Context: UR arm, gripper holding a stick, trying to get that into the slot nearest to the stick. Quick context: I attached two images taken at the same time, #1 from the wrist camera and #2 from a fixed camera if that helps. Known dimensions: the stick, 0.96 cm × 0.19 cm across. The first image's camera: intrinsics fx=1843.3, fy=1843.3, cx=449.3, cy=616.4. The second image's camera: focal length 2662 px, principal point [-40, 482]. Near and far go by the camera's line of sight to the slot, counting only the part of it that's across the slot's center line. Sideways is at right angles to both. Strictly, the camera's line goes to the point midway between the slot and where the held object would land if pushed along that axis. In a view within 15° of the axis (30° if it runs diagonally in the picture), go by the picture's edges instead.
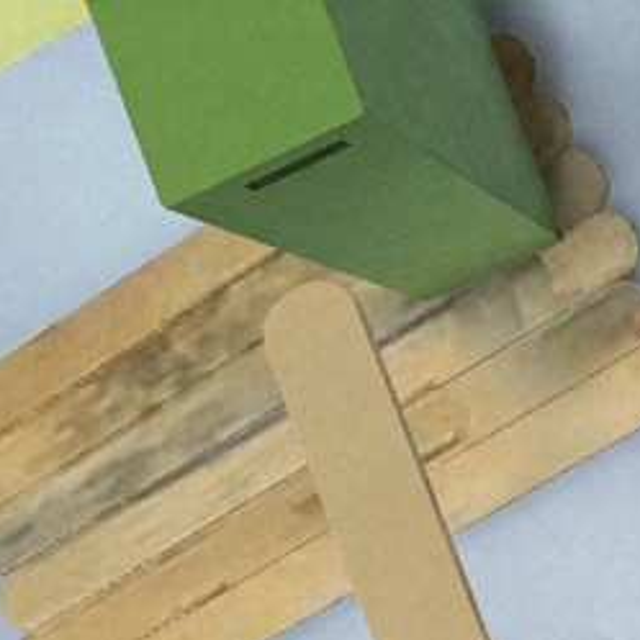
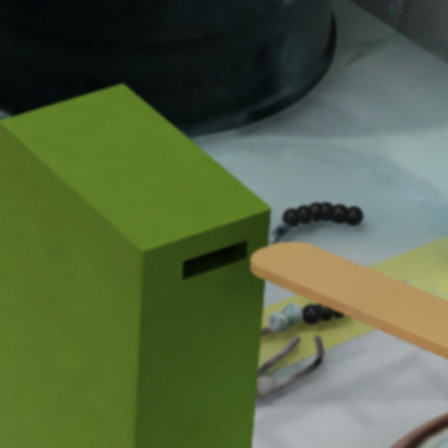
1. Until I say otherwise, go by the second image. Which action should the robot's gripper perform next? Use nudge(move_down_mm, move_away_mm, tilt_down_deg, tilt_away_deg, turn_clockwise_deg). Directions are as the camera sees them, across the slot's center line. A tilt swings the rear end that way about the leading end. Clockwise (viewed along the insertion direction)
nudge(5.4, 8.1, 12, 7, -1)
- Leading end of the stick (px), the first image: [299, 290]
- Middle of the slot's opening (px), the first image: [297, 165]
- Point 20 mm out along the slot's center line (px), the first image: [369, 357]
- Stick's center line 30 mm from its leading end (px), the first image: [409, 581]
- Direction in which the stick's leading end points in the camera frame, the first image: [-0.34, -0.90, 0.28]
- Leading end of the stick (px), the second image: [265, 252]
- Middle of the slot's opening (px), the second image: [215, 259]
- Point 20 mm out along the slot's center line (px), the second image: [295, 331]
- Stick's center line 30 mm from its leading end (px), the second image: [412, 314]
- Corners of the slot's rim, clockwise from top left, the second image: [183, 261], [247, 239], [246, 258], [182, 280]
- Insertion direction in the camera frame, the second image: [-0.49, -0.55, 0.68]
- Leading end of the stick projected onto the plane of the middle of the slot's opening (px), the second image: [211, 205]
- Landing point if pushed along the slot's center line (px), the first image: [248, 153]

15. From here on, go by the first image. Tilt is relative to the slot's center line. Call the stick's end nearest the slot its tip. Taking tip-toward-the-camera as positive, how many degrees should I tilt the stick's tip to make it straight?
14 degrees

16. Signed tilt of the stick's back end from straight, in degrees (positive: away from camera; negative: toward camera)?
-14°

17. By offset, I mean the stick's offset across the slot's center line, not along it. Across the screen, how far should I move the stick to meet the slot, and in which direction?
3.9 mm to the right

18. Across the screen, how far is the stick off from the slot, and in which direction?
3.9 mm to the left
